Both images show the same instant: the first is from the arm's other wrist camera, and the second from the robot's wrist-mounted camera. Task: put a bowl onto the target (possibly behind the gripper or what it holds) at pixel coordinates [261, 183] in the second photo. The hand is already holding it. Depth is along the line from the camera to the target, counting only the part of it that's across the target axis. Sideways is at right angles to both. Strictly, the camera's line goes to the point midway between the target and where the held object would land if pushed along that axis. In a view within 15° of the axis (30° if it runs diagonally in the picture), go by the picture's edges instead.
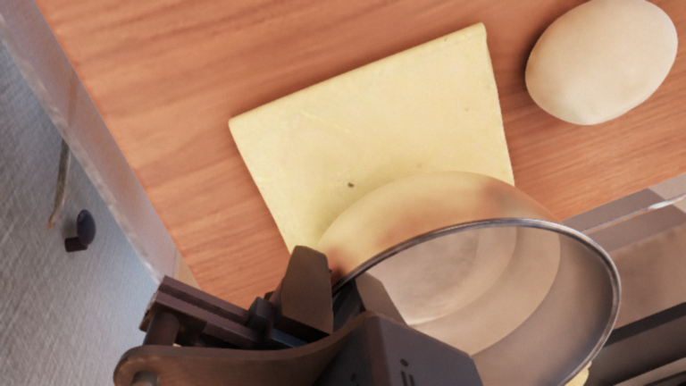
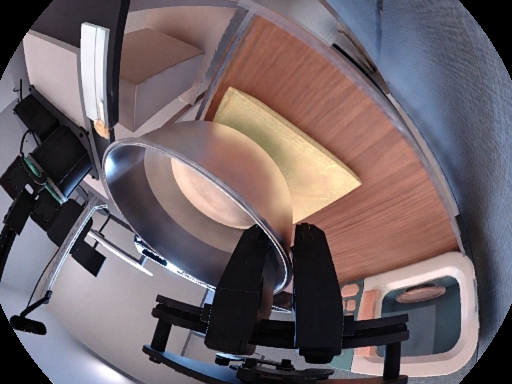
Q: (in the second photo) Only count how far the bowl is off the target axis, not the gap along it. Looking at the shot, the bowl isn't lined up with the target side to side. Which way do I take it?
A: Right
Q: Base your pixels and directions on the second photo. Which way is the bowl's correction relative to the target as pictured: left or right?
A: Right
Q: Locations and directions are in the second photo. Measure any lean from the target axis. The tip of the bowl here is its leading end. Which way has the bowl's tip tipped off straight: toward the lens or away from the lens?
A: Away from the lens, by 6°.
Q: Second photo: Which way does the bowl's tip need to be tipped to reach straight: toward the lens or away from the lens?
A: Toward the lens, by 6°.
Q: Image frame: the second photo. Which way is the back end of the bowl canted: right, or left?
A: It's canted left.
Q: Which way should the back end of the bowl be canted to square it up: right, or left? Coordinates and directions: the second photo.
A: It should be canted right.
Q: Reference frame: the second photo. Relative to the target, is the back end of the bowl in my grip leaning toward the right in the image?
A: No
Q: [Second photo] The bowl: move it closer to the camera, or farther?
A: Farther
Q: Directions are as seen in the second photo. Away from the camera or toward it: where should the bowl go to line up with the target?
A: Away from it
